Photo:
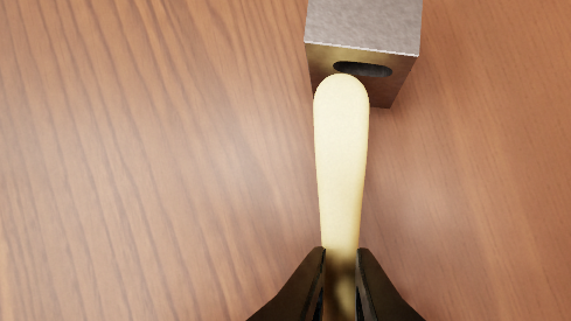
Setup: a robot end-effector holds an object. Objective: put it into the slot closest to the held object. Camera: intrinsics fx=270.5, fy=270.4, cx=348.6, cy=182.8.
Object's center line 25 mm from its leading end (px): (341, 134)
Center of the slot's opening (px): (362, 69)
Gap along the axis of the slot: 0 mm
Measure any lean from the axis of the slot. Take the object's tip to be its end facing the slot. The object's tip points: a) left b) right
a
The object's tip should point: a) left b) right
b
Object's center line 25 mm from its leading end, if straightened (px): (335, 134)
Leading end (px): (341, 75)
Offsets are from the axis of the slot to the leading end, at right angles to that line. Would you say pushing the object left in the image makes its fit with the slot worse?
Yes
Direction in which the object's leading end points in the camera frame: [0.00, -0.99, 0.12]
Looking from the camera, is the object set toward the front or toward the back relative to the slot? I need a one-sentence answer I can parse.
It is set toward the back.
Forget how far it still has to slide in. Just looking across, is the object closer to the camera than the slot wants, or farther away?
farther away
